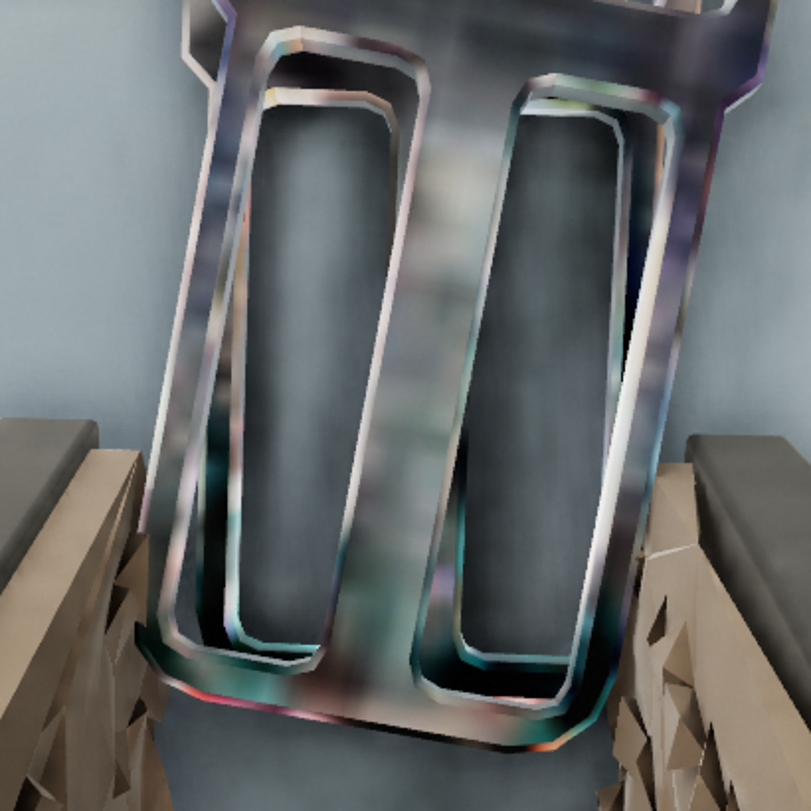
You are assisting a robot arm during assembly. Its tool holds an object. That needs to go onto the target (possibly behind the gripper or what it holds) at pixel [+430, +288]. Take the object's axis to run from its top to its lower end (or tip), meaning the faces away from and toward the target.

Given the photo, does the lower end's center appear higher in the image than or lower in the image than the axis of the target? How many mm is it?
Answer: higher, 0.3 mm
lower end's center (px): (439, 276)
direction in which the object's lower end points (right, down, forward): [-0.02, -0.03, 1.00]
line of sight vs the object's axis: 7 degrees

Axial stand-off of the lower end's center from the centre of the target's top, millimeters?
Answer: Unclear when looking along the axis: probably 0 to 9 mm. A look from the side would help.
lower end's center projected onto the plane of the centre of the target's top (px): (438, 282)
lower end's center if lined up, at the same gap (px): (430, 283)
